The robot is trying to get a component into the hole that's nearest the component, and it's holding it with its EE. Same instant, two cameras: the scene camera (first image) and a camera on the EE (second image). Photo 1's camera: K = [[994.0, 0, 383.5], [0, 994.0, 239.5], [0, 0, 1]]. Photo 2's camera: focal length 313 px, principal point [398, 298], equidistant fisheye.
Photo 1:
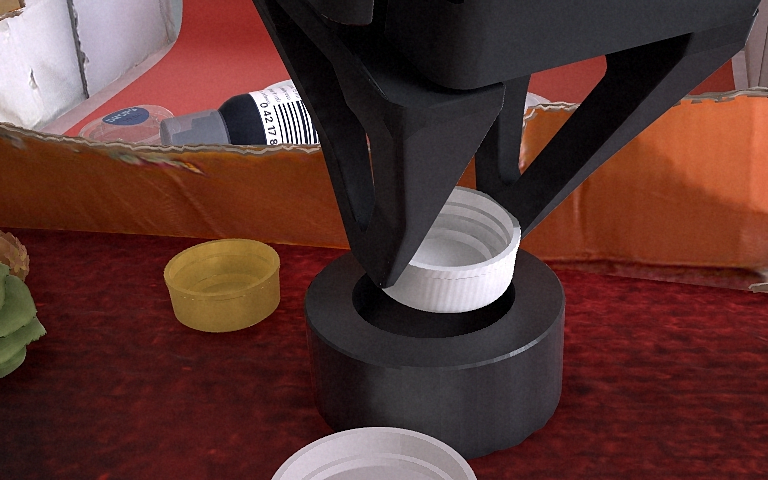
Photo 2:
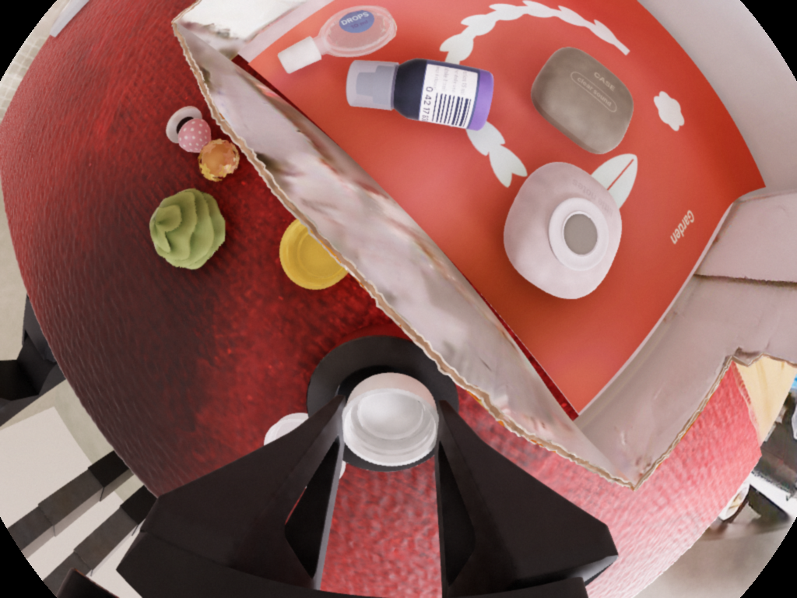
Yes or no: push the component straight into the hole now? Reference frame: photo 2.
No. Swing the component's tail end 9° toward the viewer, pivoting on its leading end. Shift the component 3.8 mm to the left and 2.9 mm away from the viewer. Then guide it straight in.
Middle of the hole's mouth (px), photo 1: [433, 292]
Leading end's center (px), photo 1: [441, 272]
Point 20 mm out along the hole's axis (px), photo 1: [430, 217]
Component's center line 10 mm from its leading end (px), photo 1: [443, 238]
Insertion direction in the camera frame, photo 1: [0.05, 0.88, 0.47]
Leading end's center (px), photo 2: [391, 409]
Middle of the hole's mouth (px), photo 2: [381, 411]
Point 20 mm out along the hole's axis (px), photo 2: [377, 436]
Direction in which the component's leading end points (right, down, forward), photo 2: [0.02, -0.24, 0.97]
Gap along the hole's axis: 3.0 mm
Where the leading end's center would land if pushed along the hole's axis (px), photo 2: [391, 405]
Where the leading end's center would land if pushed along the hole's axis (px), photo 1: [441, 282]

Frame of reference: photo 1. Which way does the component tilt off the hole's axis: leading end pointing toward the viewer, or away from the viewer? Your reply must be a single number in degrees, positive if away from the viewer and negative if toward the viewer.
7
